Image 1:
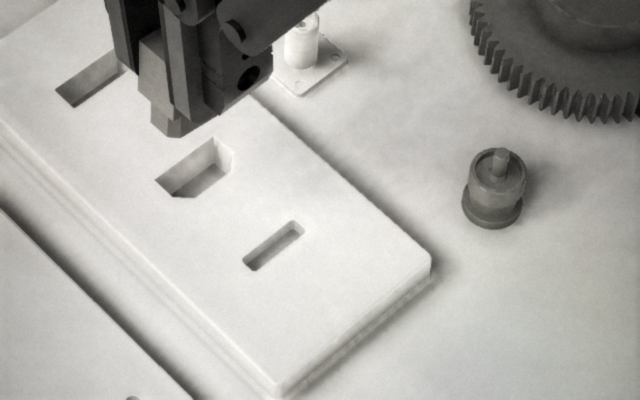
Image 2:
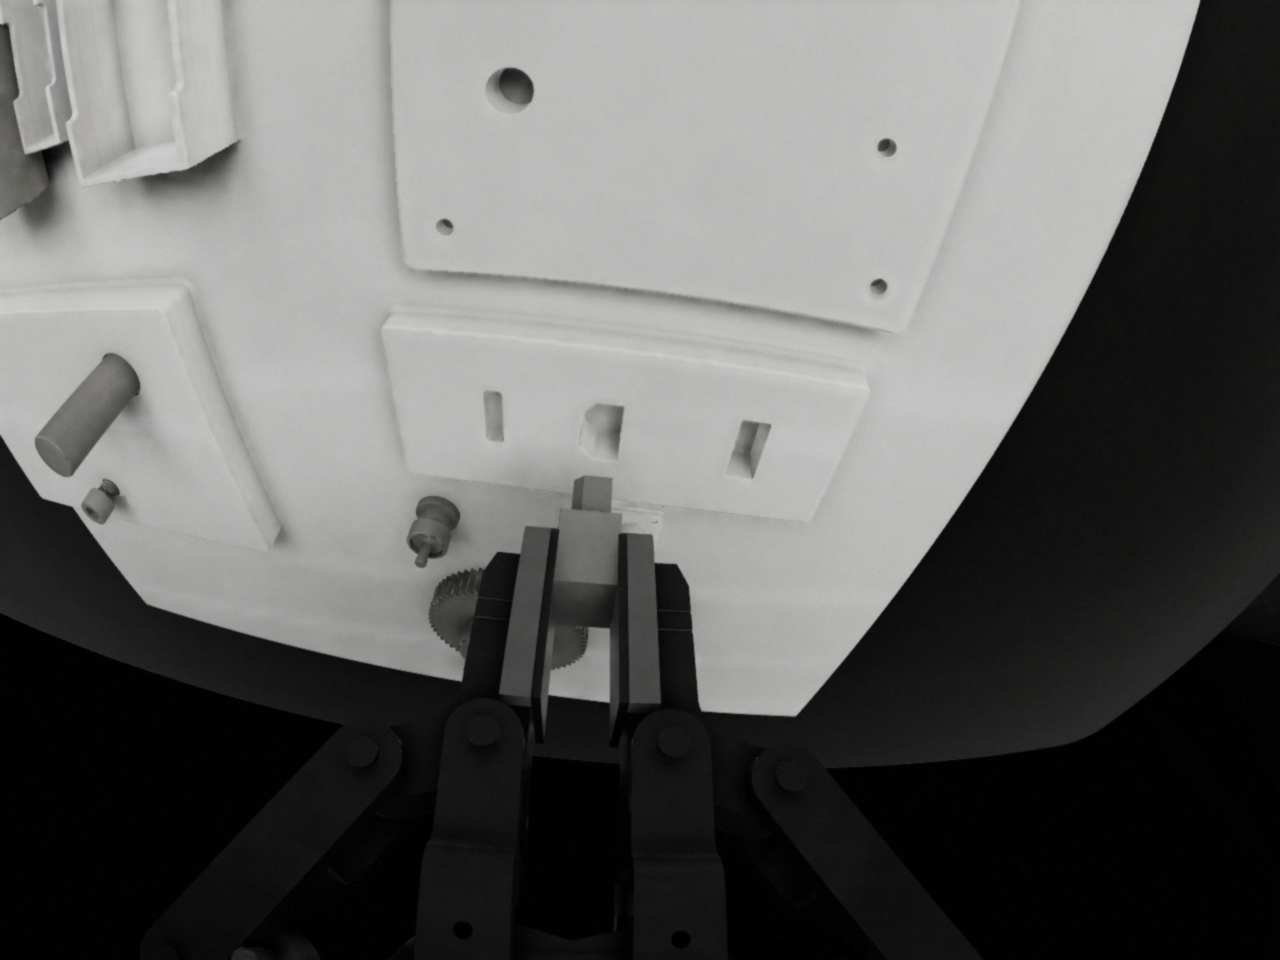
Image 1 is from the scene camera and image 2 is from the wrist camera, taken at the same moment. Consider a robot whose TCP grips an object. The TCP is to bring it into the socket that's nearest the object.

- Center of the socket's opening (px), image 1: (198, 170)
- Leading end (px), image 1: (189, 115)
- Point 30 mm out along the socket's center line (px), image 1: (196, 95)
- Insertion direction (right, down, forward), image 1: [-0.04, 0.55, 0.84]
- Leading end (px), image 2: (591, 498)
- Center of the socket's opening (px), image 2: (600, 433)
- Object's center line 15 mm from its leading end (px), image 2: (587, 558)
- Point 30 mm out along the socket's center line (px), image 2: (585, 526)
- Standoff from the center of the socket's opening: 23.5 mm
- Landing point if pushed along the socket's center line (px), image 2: (602, 428)
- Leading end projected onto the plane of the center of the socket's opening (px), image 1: (191, 173)
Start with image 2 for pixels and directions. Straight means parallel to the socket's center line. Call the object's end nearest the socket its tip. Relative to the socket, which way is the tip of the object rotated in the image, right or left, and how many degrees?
Left, 4 degrees
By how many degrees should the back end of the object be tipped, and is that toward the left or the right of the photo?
4°, toward the left.
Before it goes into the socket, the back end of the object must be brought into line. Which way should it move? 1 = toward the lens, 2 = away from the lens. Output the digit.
1
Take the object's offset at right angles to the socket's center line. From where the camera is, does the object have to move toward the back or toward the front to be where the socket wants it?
back
